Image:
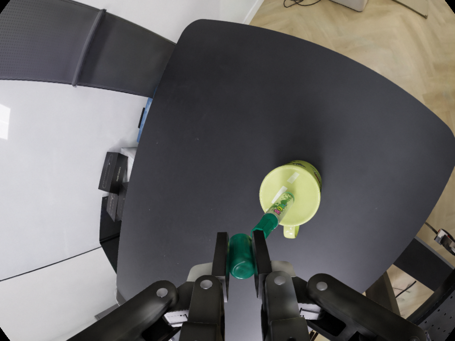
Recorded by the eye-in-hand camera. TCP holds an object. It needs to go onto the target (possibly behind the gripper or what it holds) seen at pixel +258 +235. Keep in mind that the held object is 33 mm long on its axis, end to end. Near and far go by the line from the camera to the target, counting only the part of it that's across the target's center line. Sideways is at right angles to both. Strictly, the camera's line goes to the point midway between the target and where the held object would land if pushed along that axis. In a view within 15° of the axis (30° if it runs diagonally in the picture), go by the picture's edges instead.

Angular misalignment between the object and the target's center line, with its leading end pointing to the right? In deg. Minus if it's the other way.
-20
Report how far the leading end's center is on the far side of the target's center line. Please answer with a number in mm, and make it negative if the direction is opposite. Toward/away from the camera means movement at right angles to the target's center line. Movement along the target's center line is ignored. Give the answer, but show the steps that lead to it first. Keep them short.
Leading end at (240, 244), target at (258, 235)
Gap along the axis ≈ 18.5 mm
Pushed straight on, it lands at (250, 233)
Its miss has a component of 3.8 px further from the camera
Scale that way ≈ 1.1 px/mm
Offset = 3.8 / 1.1 = 3.5 mm
Answer: 3.5
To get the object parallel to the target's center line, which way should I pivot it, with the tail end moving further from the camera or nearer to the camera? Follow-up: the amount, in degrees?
further, 18°
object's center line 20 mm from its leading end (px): (242, 258)
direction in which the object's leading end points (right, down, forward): [0.03, -0.08, 1.00]
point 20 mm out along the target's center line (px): (248, 246)
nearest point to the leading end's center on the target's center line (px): (248, 246)
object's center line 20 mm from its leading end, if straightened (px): (226, 257)
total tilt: 27°
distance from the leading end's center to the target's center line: 6.0 mm
